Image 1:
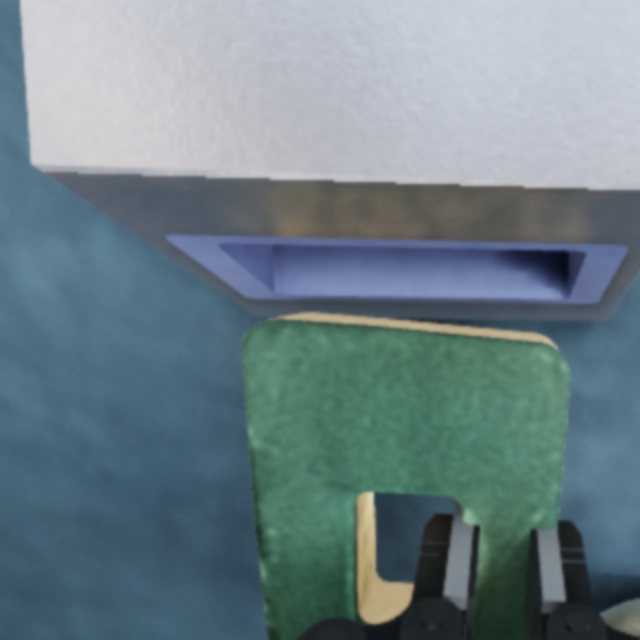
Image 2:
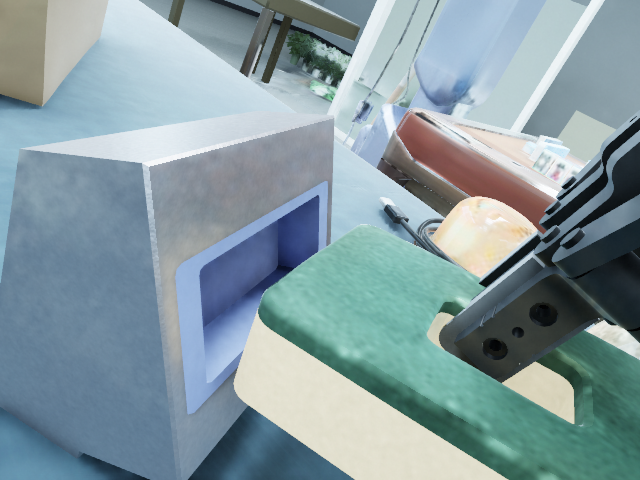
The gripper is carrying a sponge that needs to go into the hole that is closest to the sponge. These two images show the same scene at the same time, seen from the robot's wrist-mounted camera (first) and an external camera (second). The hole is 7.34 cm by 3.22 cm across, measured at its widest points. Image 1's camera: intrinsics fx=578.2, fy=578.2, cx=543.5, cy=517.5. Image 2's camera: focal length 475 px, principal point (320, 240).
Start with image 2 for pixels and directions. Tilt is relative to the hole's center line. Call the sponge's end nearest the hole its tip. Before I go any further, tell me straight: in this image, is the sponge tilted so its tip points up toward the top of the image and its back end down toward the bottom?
Yes

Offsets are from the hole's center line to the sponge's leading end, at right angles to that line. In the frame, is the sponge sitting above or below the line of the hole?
Below

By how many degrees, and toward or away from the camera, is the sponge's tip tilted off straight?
4 degrees, toward the camera.

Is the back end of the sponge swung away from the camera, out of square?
Yes

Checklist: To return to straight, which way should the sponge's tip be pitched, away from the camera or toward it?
The tip should be pitched 4° away from the camera.

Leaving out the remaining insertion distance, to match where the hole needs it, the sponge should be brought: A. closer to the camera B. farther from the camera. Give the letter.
A

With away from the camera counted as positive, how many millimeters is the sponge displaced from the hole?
2 mm
